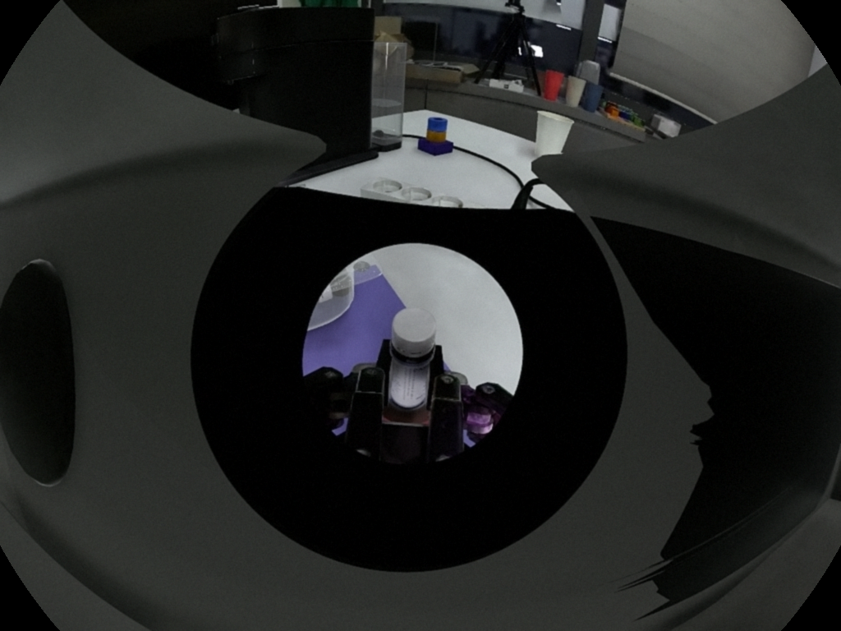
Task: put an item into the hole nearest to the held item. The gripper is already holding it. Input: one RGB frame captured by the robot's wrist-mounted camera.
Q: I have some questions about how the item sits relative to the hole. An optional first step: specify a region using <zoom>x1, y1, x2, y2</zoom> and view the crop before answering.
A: <zoom>360, 300, 530, 470</zoom>
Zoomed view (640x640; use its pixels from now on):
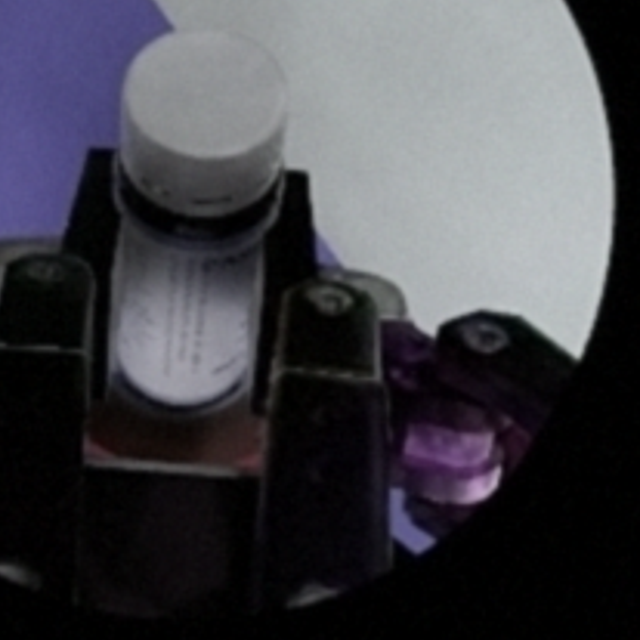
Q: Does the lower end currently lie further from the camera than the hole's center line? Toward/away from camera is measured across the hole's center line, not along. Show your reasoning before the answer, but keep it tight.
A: Lower end at [182, 352], hole at [182, 344]
Gap along the axis ≈ 2.5 mm
Pushed straight in, it lands at [181, 359]
Its miss has a component of 15.9 px nearer to the camera
Scale that way ≈ 4.8 px/mm
Offset = 15.9 / 4.8 = 3.3 mm
Answer: no
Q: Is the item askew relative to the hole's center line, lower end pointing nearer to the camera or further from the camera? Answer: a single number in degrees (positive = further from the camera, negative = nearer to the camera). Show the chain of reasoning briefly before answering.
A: Lower end at [182, 352]
50 mm back along its center line: [196, 202]
If it were straight, that would be at [197, 181]
The difference has a component of 20.6 px nearer to the camera
At about 5.53 px/mm, that's 20.6 / 5.53 = 3.7 mm
Its upper end leans asin(3.7 / 50) = 4° that way, so its lower end points further from the camera
Answer: 4
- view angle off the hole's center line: 30°
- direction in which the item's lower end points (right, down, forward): [-0.07, 0.63, 0.77]
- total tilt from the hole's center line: 4°
